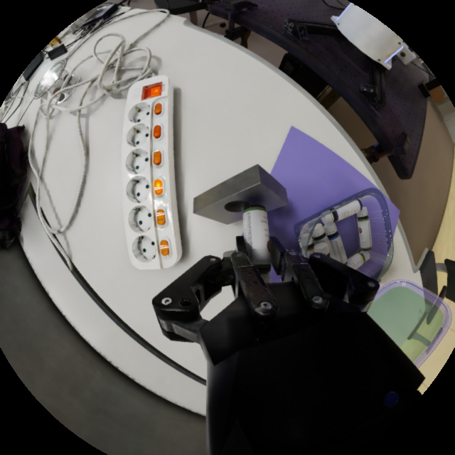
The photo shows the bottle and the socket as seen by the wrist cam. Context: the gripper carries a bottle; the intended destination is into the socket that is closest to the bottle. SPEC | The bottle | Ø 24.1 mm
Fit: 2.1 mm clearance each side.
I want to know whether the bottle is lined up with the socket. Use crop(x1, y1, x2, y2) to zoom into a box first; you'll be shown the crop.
crop(200, 180, 320, 300)
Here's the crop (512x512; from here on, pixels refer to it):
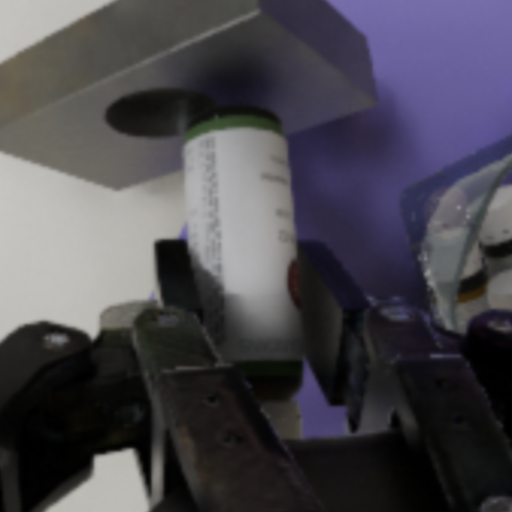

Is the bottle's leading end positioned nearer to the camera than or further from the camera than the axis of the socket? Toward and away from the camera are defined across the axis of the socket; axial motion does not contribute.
Nearer

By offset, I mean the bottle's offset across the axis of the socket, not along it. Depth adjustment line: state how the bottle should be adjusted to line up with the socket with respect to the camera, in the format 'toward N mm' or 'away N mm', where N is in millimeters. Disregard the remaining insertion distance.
away 4.3 mm

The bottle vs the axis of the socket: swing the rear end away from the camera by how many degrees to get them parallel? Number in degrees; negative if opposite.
-1

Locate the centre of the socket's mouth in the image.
(162, 114)

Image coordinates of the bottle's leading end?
(232, 121)

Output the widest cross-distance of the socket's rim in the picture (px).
116

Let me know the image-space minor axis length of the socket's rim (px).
49

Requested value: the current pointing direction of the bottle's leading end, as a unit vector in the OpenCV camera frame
[-0.02, -0.95, 0.31]

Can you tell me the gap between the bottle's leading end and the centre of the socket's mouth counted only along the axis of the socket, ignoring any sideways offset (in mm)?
5.2

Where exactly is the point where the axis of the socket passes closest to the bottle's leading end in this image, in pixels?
(163, 134)

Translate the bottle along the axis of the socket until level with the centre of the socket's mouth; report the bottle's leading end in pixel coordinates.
(230, 101)
